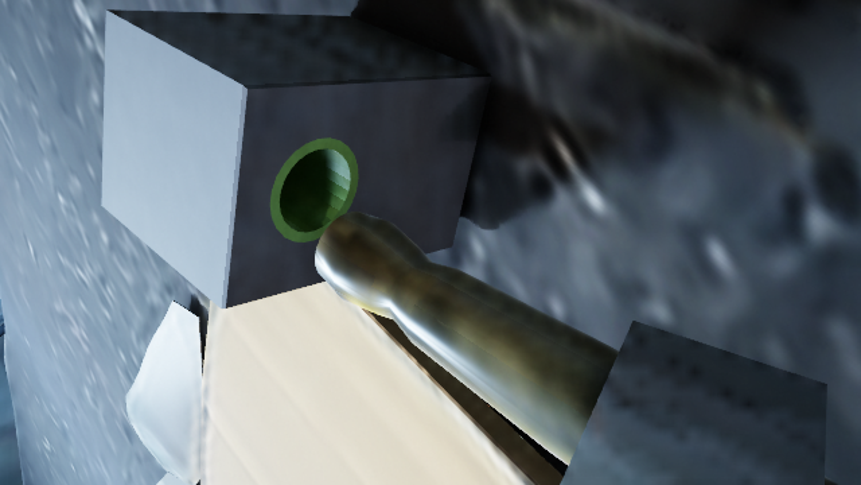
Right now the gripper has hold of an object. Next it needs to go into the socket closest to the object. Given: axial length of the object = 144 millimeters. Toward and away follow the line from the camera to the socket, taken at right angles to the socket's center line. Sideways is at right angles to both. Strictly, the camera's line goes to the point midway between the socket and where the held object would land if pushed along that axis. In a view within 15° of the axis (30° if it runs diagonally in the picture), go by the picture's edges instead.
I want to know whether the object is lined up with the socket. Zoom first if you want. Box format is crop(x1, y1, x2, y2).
crop(150, 0, 590, 440)
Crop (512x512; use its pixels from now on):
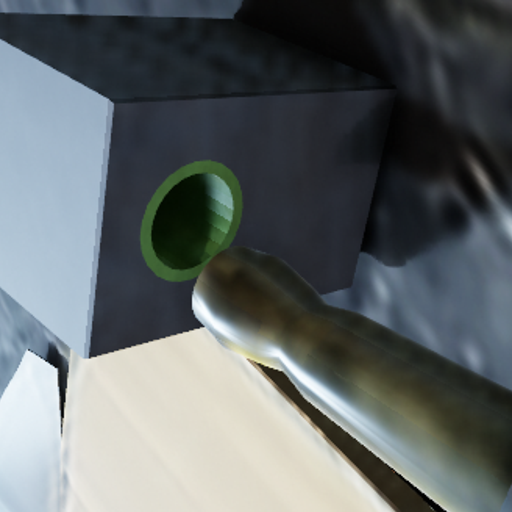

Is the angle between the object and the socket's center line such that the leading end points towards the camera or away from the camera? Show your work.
If it were straight, the object would be seen about 49° from end-on
It's seen about 53° from end-on
Its rear end leans 53 - 49 = 4° away from the camera, so its leading end points towards the camera
Final answer: Towards

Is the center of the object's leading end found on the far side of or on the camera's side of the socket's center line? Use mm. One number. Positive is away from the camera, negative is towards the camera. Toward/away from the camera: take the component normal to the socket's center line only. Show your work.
Leading end at [213, 277], socket at [193, 222]
Gap along the axis ≈ 9.9 mm
Pushed straight in, it lands at [158, 240]
Its miss has a component of 19.2 px towards the camera
Scale that way ≈ 6.2 px/mm
Offset = 19.2 / 6.2 = 3.1 mm
Final answer: -3.1

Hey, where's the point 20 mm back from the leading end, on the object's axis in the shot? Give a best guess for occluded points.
[351, 369]

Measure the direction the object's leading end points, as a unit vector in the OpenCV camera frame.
[-0.73, -0.44, 0.52]

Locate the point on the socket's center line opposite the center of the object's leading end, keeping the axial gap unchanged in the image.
[248, 257]
